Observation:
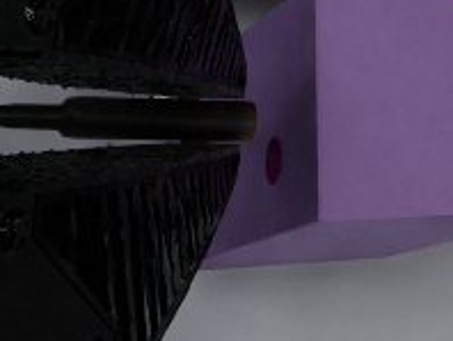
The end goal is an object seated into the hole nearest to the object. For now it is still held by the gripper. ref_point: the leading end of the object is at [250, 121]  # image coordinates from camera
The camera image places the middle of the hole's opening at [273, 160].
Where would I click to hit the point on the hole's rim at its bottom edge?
[272, 182]

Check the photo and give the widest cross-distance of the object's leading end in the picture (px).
40 px

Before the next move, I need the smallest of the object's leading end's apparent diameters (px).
13 px

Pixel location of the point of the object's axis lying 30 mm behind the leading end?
[55, 117]

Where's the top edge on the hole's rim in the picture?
[274, 138]

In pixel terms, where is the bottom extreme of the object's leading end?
[249, 141]

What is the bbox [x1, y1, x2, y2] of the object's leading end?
[244, 101, 257, 141]

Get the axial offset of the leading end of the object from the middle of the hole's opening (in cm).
0.56 cm

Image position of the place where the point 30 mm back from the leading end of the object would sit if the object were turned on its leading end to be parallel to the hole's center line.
[55, 120]

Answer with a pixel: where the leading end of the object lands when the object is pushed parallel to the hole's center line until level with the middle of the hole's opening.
[283, 121]

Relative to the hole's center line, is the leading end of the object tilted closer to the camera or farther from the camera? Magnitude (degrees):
0 degrees

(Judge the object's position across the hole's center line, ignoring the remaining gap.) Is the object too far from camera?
No

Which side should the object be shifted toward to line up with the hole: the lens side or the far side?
the far side

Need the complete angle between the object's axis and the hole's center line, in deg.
1 degree
